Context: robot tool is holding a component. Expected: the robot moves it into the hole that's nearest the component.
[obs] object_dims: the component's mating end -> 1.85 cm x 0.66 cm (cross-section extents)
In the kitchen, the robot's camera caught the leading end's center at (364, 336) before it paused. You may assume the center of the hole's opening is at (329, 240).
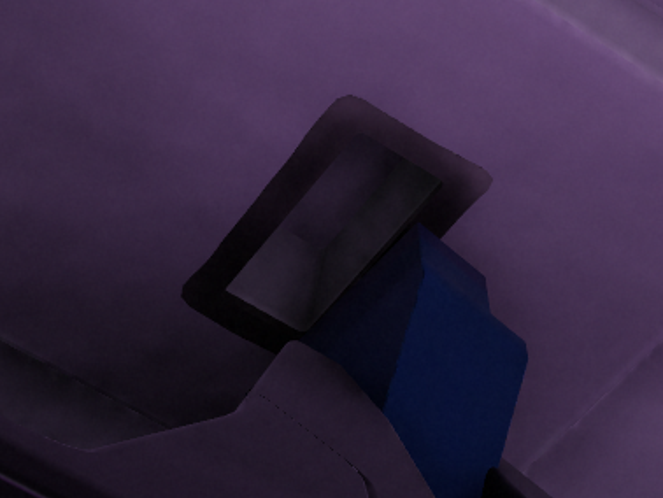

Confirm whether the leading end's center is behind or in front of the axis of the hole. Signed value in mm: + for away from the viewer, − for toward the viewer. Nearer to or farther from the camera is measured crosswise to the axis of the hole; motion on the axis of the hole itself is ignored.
3
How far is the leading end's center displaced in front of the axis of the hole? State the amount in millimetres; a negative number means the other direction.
-3
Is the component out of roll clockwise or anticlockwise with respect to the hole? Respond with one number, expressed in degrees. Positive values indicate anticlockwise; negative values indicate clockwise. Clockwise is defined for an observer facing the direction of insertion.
-8
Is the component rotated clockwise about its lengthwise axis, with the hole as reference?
yes
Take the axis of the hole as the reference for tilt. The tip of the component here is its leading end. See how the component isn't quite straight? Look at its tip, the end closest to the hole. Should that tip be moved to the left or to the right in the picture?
Right
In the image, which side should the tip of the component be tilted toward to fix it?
Right
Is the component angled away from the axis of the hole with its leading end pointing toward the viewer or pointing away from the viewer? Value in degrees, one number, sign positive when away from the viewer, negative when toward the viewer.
14
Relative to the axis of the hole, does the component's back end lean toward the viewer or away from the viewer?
toward
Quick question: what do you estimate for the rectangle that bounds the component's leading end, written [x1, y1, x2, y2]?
[243, 221, 486, 445]
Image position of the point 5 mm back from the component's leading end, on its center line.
(365, 370)
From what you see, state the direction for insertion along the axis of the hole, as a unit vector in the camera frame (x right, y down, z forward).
[0.06, -0.62, 0.78]
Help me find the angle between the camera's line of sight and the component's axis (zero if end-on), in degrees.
29°
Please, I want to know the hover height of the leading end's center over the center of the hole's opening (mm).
6 mm
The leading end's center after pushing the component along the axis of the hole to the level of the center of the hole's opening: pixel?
(373, 286)
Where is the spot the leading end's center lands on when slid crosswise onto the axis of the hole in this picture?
(318, 290)
